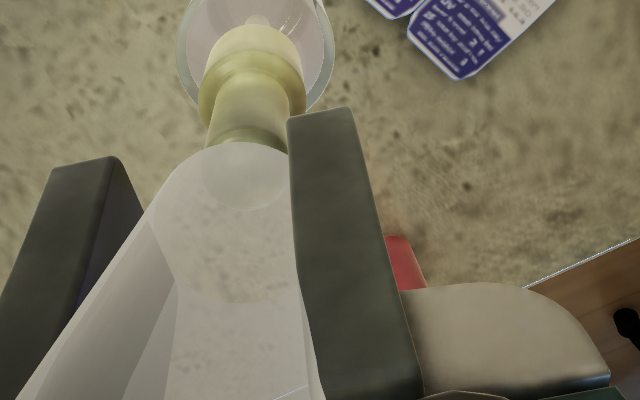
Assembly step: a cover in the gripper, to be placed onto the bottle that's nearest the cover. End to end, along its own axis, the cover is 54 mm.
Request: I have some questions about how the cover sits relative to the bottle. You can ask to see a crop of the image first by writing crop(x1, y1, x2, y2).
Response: crop(30, 10, 420, 400)
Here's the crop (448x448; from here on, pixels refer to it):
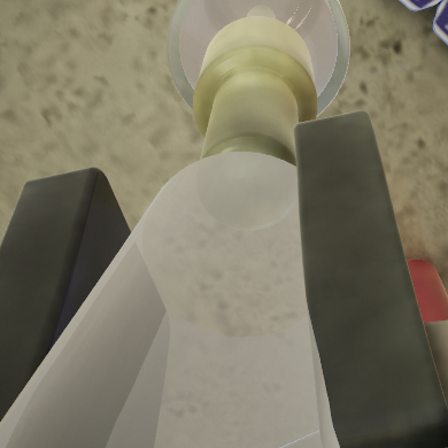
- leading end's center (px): (242, 248)
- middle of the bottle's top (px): (248, 186)
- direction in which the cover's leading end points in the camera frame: [-0.01, -0.33, 0.95]
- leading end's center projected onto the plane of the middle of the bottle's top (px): (244, 215)
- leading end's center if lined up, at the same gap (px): (246, 217)

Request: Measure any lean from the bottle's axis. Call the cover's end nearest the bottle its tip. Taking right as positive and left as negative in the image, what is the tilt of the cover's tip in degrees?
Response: 4°

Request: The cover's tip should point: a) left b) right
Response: a

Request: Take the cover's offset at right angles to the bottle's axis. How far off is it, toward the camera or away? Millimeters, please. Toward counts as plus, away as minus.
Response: -3.7 mm

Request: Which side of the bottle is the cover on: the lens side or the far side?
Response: the far side

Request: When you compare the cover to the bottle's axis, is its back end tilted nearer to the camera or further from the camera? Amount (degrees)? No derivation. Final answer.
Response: nearer, 8 degrees

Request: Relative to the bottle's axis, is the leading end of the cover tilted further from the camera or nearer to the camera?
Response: further
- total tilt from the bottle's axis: 9 degrees
